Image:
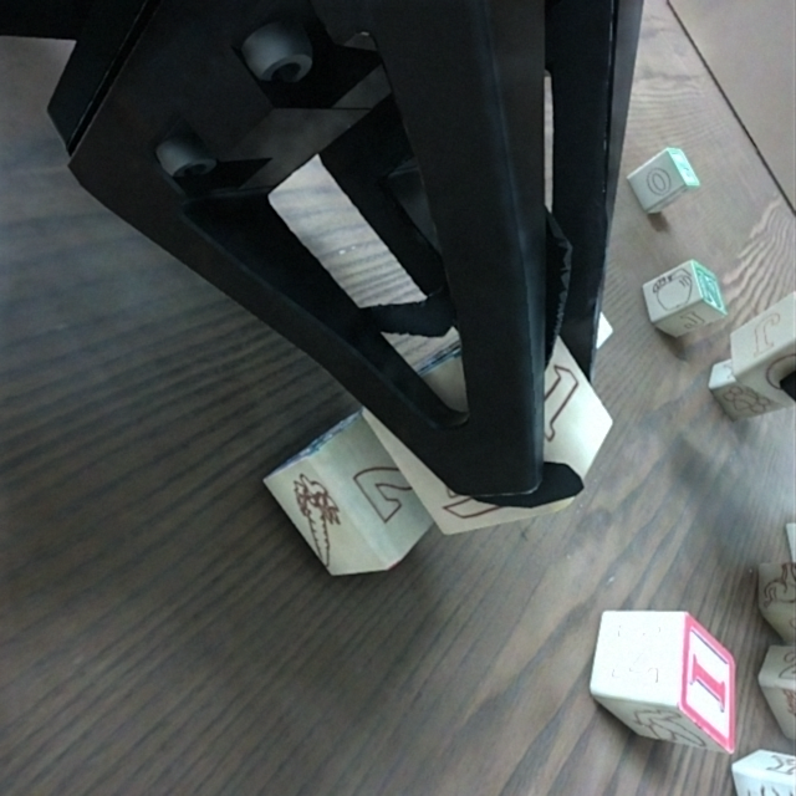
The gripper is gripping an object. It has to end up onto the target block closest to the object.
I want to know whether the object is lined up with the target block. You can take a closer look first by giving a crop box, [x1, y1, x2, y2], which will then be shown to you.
[270, 260, 650, 640]
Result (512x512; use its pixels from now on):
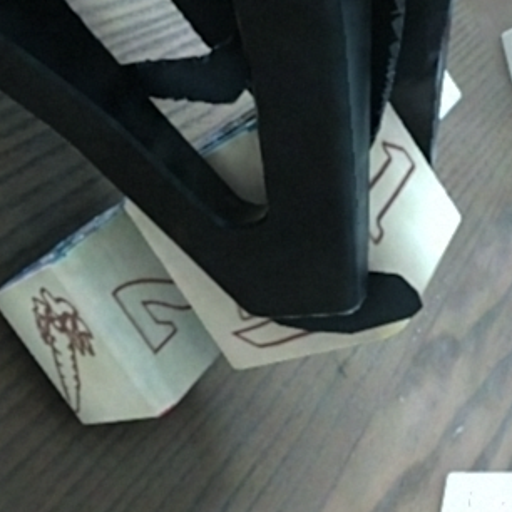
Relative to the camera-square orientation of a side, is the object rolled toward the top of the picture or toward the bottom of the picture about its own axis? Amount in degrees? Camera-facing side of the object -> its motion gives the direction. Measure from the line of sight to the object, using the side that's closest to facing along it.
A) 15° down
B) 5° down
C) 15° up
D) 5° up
A
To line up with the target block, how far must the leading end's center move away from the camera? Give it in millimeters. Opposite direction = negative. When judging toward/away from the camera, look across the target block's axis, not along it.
-5.5
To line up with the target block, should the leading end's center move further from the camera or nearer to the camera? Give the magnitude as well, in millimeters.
nearer, 5.5 mm
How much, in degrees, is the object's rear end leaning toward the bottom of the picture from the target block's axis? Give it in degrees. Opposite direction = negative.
0
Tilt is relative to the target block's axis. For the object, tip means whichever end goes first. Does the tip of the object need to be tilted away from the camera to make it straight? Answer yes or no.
yes
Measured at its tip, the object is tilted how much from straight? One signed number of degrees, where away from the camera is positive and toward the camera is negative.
-4°
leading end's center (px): [223, 239]
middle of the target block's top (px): [168, 284]
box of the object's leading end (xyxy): [114, 127, 311, 372]
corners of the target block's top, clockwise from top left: [56, 257], [167, 172], [261, 307], [169, 414]
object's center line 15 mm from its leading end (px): [292, 209]
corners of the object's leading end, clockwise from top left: [114, 204], [219, 127], [311, 266], [229, 372]
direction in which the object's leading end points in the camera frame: [-0.61, 0.35, 0.71]
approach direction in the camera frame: [-0.56, 0.33, 0.76]
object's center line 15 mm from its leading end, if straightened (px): [288, 211]
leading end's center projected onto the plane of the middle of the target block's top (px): [183, 256]
